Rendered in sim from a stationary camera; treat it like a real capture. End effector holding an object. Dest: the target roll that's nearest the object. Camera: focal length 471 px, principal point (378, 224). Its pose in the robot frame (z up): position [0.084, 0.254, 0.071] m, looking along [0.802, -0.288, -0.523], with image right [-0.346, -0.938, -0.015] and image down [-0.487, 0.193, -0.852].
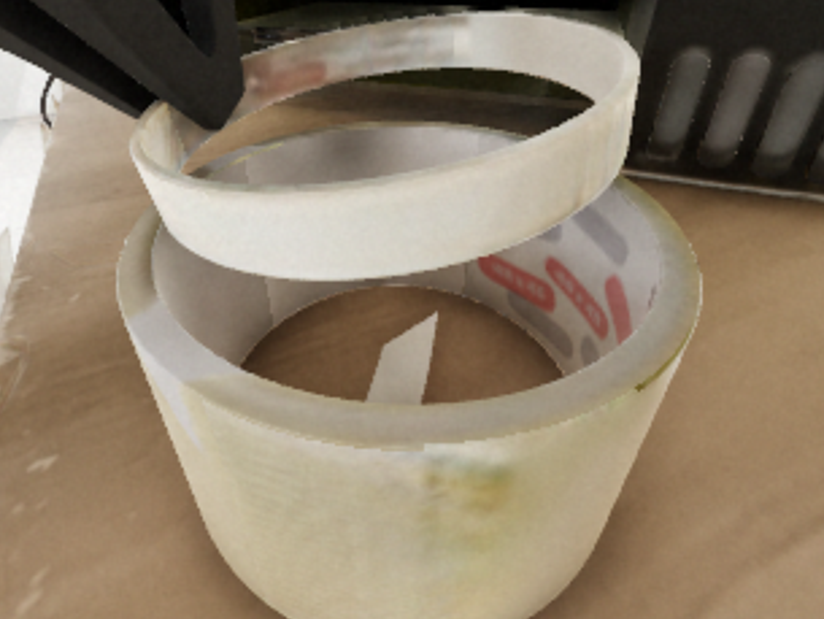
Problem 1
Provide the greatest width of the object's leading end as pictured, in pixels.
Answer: 472 px
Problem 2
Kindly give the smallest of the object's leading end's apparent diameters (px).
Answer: 203 px
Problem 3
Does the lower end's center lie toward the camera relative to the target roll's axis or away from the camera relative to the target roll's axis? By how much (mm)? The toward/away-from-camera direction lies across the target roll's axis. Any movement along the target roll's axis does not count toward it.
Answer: Away, 16.7 mm
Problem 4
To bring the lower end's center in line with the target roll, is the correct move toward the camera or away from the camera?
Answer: Toward
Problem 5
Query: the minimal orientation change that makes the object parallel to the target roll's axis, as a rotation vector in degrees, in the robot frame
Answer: [8, 0, 0]
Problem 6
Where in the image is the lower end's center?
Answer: (383, 134)
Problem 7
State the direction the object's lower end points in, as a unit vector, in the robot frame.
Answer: [-0.01, -0.14, -0.99]
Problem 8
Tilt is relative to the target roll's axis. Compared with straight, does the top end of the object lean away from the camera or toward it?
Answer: toward
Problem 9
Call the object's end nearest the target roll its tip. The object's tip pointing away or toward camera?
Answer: away
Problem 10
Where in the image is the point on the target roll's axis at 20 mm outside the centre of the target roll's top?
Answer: (402, 91)
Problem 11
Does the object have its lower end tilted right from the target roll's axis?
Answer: Yes
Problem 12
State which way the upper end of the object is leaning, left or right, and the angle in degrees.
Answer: Left, 8 degrees
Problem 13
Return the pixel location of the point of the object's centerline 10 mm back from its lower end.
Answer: (375, 84)
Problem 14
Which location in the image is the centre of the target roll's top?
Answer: (401, 207)
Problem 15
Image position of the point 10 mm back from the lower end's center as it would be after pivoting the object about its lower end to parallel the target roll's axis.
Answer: (382, 82)
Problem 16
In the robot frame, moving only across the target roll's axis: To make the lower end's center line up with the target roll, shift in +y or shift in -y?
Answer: +y
